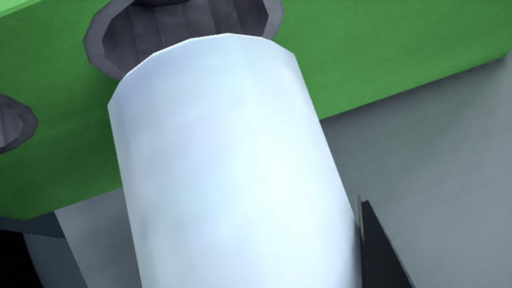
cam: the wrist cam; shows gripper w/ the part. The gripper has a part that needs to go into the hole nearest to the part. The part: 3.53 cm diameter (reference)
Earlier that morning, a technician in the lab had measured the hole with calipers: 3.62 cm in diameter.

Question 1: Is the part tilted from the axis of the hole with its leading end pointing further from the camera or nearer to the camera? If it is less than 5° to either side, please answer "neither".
neither
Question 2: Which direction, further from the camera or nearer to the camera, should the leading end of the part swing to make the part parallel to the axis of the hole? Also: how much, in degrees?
4° nearer
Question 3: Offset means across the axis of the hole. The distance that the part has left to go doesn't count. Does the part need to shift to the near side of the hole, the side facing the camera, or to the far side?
far
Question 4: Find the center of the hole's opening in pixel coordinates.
(187, 36)
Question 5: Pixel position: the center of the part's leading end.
(204, 87)
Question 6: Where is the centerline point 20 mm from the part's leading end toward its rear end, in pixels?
(232, 185)
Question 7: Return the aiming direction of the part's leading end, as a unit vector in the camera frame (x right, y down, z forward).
[-0.27, -0.89, 0.37]
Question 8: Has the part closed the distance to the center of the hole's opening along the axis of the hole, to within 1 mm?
No
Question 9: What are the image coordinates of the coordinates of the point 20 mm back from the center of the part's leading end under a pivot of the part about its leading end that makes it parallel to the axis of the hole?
(231, 187)
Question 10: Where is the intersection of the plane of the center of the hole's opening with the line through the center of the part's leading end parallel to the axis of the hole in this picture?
(182, 6)
